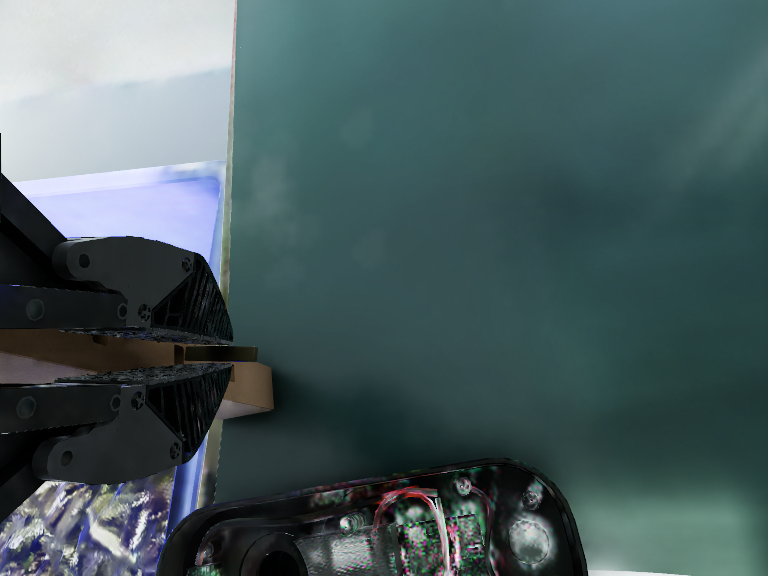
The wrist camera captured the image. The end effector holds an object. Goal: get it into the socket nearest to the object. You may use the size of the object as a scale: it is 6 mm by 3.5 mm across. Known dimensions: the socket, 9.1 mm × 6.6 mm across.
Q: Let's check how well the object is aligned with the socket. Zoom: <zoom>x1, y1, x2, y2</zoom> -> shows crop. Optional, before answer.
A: <zoom>130, 290, 260, 420</zoom>
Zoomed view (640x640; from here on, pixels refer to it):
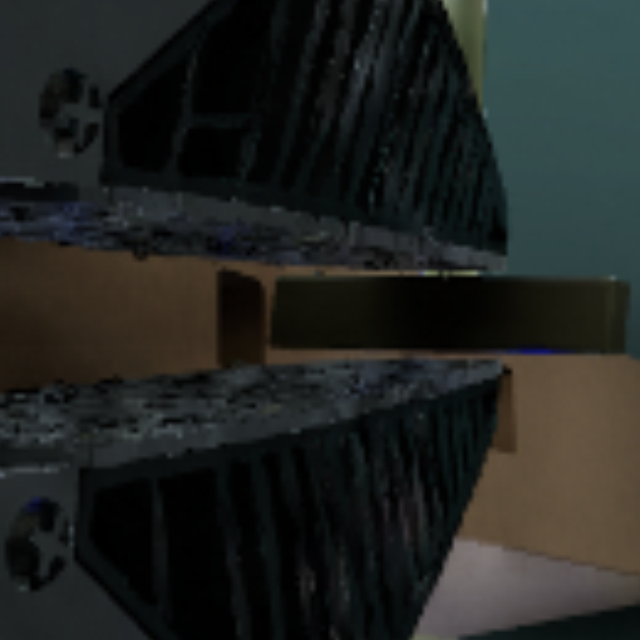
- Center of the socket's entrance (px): x=241, y=325
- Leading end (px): x=280, y=312
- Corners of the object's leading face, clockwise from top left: x=272, y=273, x=296, y=277, x=288, y=350, x=264, y=347
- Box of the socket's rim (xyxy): [218, 264, 264, 384]
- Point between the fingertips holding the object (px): x=450, y=314
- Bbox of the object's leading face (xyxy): [264, 273, 296, 350]
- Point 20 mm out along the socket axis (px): x=460, y=279
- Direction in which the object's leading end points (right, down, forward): [-0.98, 0.01, 0.19]
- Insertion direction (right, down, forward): [-0.97, 0.21, 0.14]
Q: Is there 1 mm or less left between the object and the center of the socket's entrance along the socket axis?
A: No
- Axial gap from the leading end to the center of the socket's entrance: 5.6 mm
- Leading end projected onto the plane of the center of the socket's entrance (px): x=219, y=325
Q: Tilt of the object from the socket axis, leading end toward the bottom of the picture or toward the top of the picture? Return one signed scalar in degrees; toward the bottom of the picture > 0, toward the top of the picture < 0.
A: -11
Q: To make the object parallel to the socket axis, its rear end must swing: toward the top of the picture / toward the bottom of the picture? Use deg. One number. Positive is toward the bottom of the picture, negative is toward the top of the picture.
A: -11
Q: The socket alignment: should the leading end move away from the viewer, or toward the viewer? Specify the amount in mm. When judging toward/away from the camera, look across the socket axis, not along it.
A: Away, 3.1 mm
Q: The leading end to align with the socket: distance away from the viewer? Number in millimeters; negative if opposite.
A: +3.1
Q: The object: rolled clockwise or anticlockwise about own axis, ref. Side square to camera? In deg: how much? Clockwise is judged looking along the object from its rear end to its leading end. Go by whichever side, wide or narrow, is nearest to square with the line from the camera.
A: Unclear from this view: probably between 9 deg clockwise and 20 deg anticlockwise. I'd look again from closer, or from another side.
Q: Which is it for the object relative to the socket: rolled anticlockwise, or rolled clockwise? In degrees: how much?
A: Hard to tell from this view: probably between 8 deg clockwise and 20 deg anticlockwise. A closer look or another angle would help.
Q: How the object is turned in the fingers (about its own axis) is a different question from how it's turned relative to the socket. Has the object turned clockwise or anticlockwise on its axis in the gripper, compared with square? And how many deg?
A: Hard to tell from this view: somewhere between 20 deg clockwise and 9 deg anticlockwise. I'd look again from closer, or from another side.
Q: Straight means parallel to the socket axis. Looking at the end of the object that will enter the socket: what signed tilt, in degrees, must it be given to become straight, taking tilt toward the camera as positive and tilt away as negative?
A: 2°
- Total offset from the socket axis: 3.1 mm
